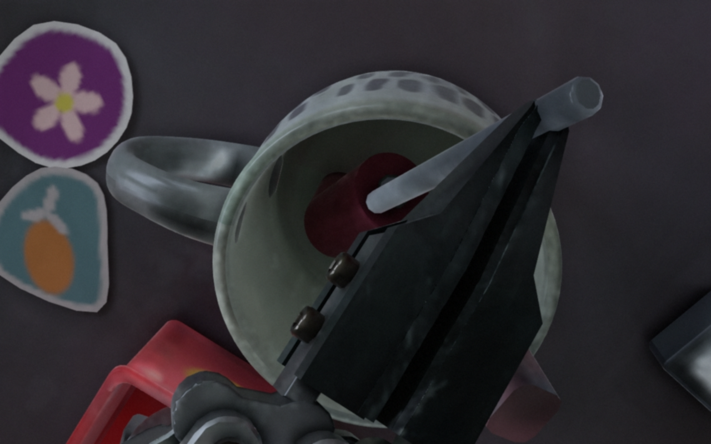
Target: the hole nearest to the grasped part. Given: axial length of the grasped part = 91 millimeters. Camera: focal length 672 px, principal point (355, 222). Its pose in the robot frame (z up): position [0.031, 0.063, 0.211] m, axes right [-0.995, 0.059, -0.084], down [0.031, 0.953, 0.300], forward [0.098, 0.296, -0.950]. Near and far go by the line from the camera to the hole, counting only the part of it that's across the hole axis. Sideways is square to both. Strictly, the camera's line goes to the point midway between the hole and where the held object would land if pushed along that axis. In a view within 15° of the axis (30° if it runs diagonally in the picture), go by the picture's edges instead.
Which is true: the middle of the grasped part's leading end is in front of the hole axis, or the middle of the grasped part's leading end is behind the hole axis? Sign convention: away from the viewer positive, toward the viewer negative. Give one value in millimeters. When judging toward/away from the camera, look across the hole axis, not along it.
-7.5

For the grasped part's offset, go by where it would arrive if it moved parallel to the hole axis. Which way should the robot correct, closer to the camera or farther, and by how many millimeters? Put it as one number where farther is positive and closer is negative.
+7.5 mm

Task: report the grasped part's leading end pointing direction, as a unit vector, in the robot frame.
[0.43, 0.41, -0.81]

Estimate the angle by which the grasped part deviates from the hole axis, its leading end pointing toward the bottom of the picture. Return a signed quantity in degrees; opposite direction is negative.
-1.2

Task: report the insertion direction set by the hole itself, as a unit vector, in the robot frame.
[0.49, 0.45, -0.75]

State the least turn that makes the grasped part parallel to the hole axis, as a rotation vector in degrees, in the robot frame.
[3, -4, 0]

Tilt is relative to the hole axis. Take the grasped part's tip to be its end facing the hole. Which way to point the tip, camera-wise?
Toward the camera.

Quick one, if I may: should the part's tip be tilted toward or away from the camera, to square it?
Toward

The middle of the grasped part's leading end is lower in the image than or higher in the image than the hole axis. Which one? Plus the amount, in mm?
lower, 0.3 mm

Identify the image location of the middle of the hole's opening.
(393, 191)

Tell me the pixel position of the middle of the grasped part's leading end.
(375, 202)

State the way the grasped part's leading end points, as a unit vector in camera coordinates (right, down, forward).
[-0.34, 0.16, 0.93]

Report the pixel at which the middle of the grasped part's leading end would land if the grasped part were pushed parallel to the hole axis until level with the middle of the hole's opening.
(374, 203)

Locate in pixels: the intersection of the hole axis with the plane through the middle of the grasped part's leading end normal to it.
(395, 190)
